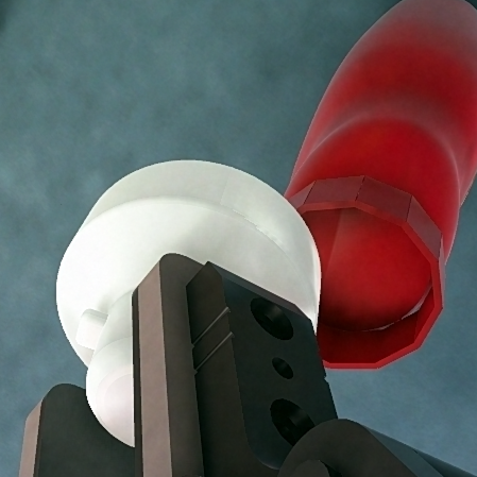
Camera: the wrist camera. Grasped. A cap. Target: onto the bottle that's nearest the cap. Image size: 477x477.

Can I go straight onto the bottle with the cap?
No. Swing the cap's tail end 7.9 deg to the left and 2.5 deg toward the viewer, pivoting on its leading end. Move the cap 24.8 mm to the right and 1.3 mm away from the viewer. Then guide it straight on.
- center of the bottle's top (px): [341, 289]
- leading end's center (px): [197, 270]
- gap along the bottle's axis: 18.2 mm
